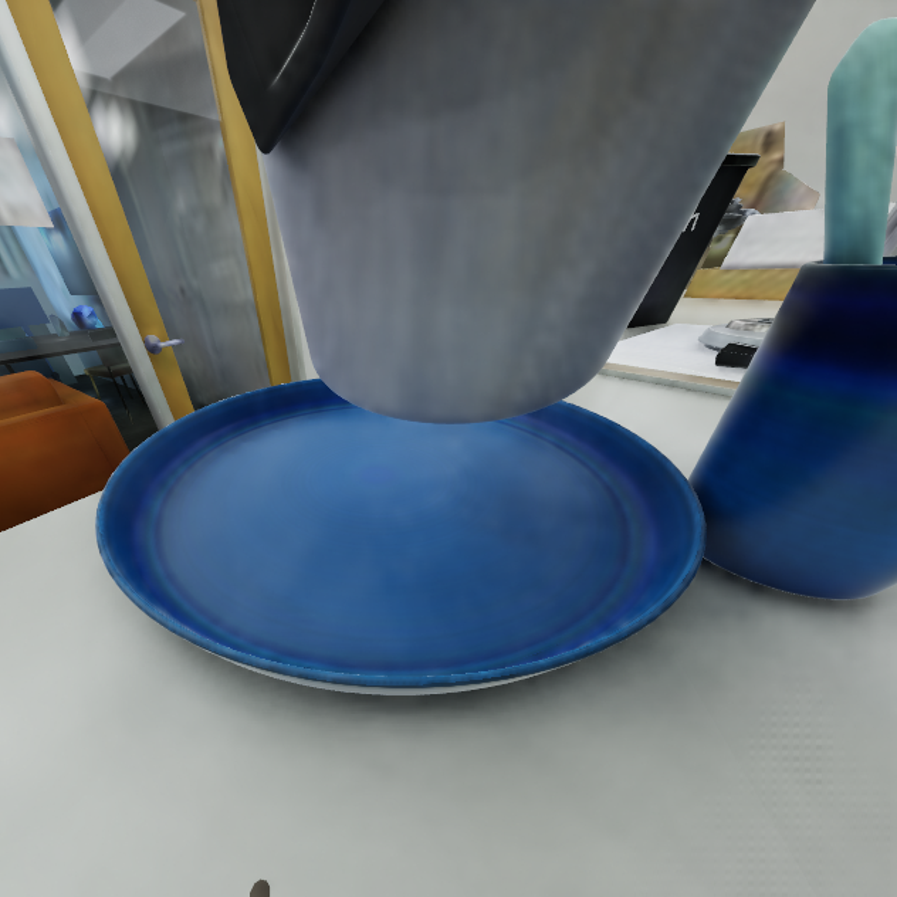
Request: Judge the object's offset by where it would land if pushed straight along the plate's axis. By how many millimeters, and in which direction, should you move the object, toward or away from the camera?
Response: 8.5 mm toward the camera

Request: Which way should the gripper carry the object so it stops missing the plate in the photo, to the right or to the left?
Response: It should carry it to the left.

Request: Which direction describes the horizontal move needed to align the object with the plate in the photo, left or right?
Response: Left

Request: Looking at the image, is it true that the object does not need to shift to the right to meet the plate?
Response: Yes

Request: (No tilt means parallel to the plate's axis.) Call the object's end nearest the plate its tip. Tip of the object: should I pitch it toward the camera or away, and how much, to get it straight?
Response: Toward, 15°

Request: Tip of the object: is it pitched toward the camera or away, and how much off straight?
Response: Away, 15°
